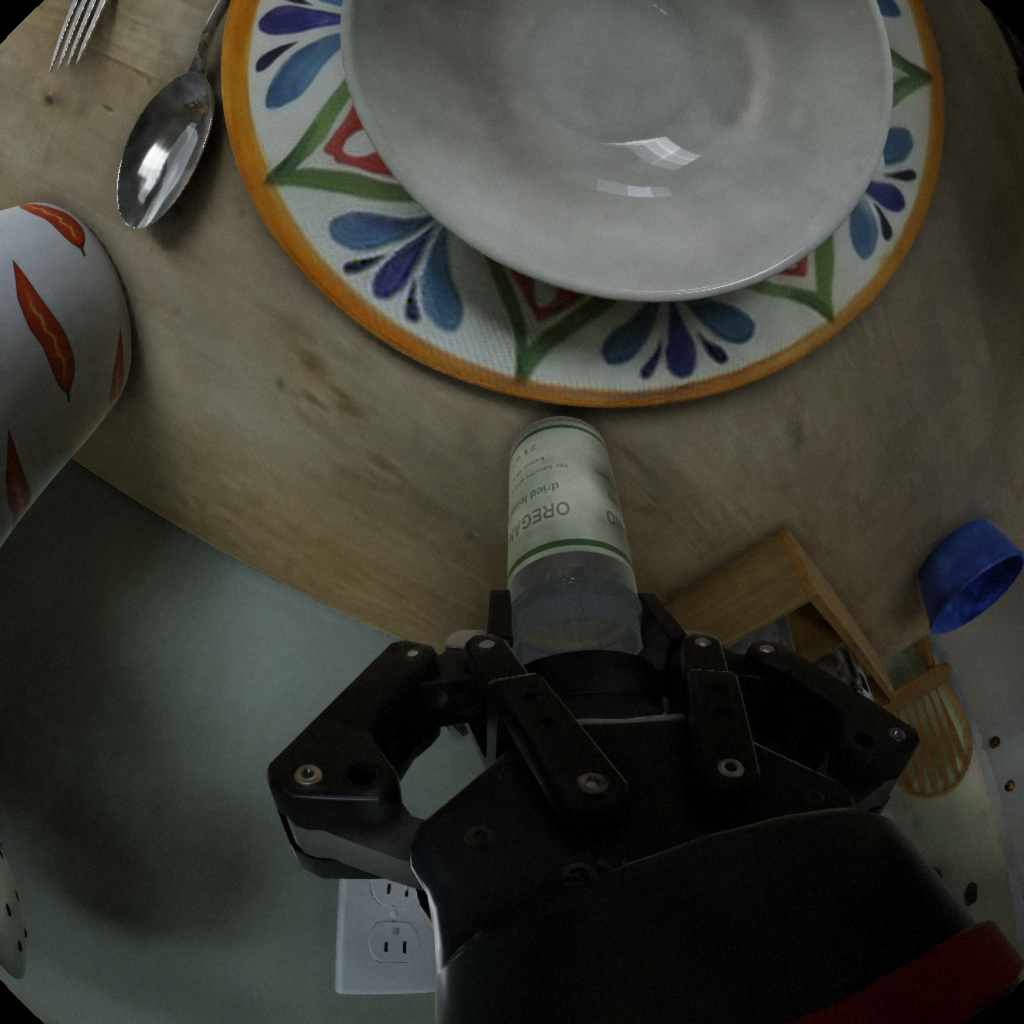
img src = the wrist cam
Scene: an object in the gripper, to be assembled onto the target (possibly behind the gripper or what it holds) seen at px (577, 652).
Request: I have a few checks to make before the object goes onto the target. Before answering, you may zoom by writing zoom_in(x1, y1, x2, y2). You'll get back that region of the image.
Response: zoom_in(470, 590, 690, 810)
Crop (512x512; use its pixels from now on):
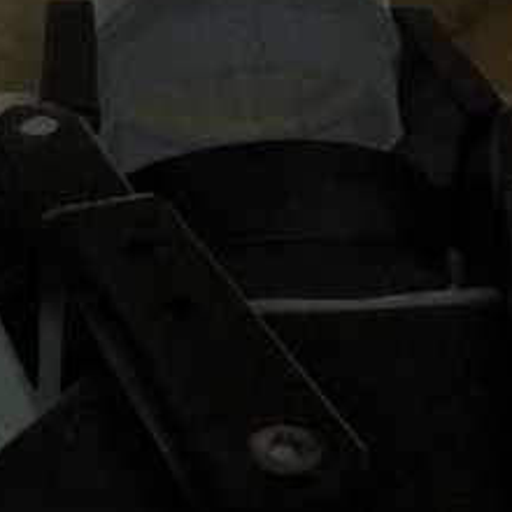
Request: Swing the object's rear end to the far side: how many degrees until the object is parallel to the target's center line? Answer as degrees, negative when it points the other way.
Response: 0
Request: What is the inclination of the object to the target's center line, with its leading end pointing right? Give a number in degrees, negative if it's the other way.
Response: 0
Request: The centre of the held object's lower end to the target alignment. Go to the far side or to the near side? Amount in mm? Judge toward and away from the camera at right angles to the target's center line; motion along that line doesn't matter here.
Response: Near side, 3 mm
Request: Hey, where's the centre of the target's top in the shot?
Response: (249, 144)
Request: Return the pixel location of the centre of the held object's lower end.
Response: (258, 227)
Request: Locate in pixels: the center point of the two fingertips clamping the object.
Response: (232, 56)
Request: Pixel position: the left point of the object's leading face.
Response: (76, 242)
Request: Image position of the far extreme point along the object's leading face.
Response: (263, 292)
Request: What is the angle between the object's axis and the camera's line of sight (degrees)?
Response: 65°
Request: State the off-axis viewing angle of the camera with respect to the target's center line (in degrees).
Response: 61°
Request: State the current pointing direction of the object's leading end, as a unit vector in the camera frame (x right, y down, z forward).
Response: [-0.01, -0.69, 0.72]
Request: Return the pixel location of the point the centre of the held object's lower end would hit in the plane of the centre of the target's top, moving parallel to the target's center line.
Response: (251, 154)
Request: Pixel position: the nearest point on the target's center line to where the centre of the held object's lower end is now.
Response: (256, 218)
